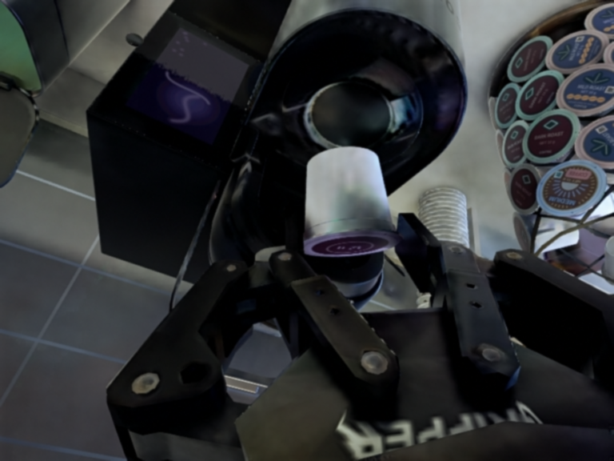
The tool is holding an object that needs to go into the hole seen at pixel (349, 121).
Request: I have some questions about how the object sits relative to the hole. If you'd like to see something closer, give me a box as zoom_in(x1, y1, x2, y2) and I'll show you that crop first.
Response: zoom_in(150, 0, 470, 320)
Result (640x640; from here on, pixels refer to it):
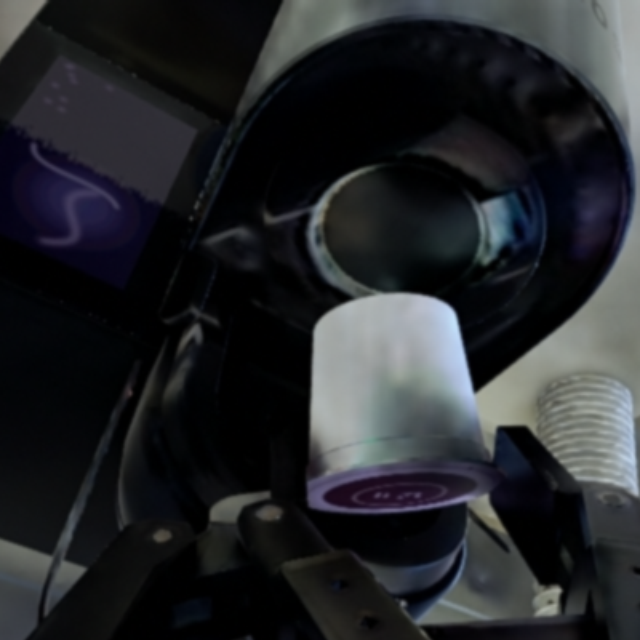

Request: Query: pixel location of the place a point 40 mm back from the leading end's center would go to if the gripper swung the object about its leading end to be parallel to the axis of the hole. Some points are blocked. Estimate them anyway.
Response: [362, 454]

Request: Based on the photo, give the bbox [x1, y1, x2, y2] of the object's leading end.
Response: [313, 290, 456, 357]

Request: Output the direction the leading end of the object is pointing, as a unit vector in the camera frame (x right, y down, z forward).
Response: [-0.06, -0.96, 0.28]

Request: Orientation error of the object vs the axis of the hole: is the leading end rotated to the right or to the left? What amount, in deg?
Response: left, 13.8 degrees

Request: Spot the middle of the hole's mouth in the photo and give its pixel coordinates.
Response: [398, 243]

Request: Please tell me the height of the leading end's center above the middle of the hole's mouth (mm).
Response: 44.1 mm

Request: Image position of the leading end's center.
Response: [384, 326]

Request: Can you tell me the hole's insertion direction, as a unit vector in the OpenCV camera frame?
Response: [0.18, -0.83, 0.53]

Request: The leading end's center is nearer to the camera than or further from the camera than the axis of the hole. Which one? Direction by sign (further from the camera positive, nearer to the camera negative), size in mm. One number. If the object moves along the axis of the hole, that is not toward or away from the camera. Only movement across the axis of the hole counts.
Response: -9.9

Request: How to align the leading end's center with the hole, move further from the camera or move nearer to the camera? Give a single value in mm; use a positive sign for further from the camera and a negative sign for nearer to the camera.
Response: 9.9

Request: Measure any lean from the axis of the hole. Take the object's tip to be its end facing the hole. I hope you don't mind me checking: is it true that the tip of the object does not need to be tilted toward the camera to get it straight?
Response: Yes

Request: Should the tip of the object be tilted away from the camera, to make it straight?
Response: Yes

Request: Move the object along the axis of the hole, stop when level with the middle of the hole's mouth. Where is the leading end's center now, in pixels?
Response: [403, 217]

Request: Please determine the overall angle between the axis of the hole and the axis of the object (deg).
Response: 21.1 degrees
